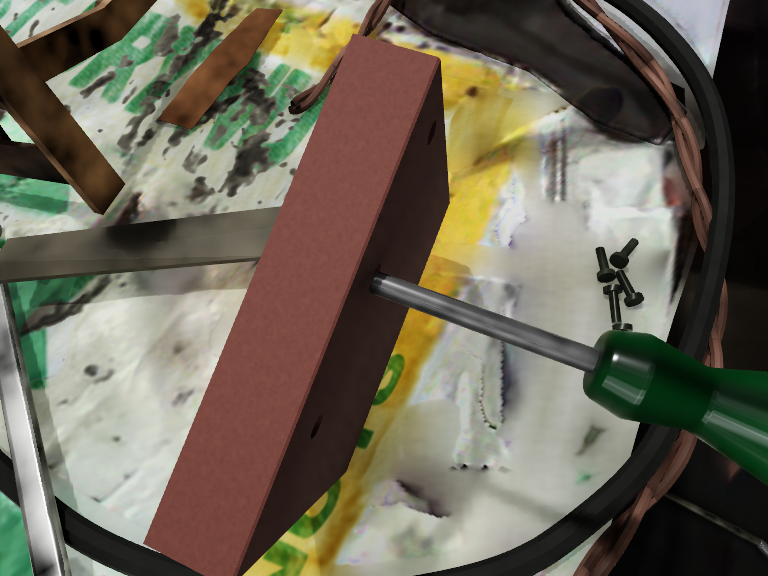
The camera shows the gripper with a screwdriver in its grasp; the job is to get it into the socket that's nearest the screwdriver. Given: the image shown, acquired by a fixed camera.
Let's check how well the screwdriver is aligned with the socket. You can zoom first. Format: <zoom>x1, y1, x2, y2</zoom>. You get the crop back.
<zoom>350, 180, 540, 370</zoom>
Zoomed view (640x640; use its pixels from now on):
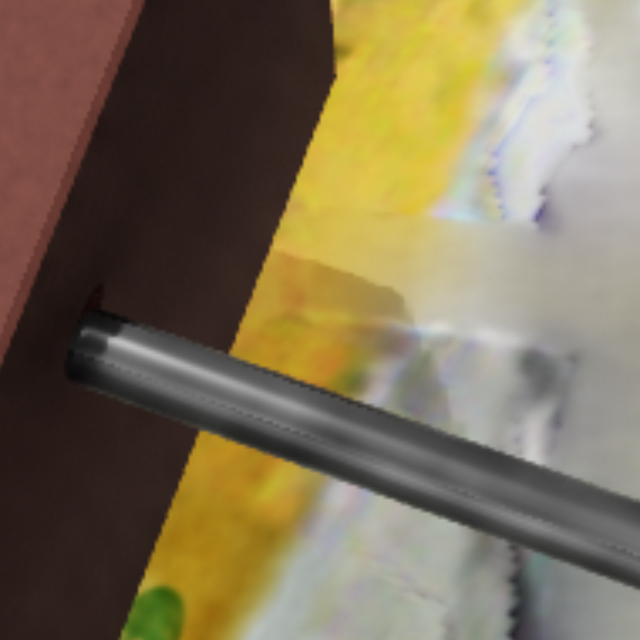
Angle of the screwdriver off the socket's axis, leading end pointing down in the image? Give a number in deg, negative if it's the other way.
1
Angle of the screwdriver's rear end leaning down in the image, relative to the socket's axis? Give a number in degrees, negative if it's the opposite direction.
-1
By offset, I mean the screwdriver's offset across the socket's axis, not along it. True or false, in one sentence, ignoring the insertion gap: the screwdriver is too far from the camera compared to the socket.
False, it is not too far from the camera.
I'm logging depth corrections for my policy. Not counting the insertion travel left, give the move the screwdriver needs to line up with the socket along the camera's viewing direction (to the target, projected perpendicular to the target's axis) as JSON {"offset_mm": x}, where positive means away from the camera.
{"offset_mm": 8}
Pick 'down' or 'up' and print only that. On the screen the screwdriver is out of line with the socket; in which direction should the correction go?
up
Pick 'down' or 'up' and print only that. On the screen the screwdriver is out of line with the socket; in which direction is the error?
down
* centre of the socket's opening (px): (86, 324)
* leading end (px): (76, 342)
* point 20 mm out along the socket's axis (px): (356, 424)
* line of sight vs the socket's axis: 78 deg
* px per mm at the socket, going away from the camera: 2.9
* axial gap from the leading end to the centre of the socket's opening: 1 mm
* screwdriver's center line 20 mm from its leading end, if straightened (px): (365, 450)
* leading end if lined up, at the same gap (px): (105, 331)
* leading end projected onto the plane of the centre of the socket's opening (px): (56, 334)
